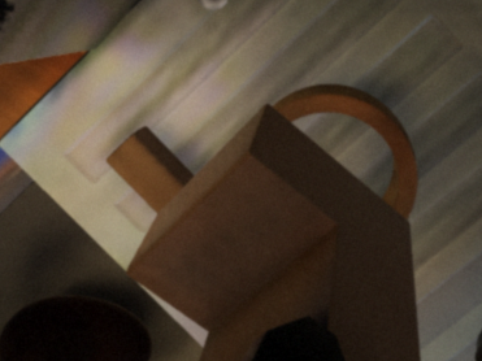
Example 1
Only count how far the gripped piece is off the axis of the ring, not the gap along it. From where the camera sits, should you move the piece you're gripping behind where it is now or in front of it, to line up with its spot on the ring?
Behind

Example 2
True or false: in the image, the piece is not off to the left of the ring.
False

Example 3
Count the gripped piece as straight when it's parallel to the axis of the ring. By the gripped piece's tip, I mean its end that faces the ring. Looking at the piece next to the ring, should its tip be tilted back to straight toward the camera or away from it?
Its tip should be tilted back away from the camera.

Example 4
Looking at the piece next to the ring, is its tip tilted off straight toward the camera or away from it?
Its tip is tilted off toward the camera.
